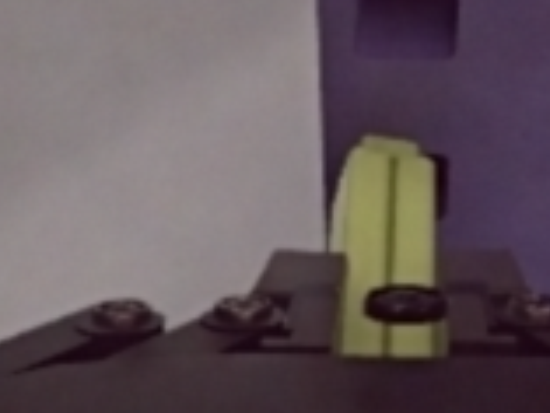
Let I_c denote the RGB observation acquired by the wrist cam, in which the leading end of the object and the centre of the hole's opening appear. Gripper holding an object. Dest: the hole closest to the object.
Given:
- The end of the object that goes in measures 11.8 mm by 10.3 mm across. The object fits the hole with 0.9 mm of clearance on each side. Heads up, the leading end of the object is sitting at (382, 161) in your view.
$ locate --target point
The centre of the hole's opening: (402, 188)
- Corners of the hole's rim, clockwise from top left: (354, 154), (450, 154), (446, 220), (355, 220)
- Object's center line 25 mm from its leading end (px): (374, 336)
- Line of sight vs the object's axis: 48 degrees
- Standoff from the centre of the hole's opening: 2.7 mm
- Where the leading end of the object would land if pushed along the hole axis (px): (383, 144)

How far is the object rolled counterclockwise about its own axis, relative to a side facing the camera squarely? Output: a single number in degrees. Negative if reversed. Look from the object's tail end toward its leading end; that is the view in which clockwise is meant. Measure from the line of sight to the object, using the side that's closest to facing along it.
-11

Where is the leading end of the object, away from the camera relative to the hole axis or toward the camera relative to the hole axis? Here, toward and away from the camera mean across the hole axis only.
Toward

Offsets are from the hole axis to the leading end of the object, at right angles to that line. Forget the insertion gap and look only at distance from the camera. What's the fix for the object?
Move it away from the camera.

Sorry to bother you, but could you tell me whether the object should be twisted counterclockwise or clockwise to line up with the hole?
Counterclockwise

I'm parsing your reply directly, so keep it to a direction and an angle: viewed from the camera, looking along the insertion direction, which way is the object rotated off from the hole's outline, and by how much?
clockwise 13°

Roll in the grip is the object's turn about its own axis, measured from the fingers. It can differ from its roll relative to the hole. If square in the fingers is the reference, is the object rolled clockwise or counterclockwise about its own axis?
Clockwise

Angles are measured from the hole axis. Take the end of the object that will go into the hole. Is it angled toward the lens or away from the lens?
Away from the lens

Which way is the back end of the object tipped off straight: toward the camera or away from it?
The back end is tipped toward the camera.

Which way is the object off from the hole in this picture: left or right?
left

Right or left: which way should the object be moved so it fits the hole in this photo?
right
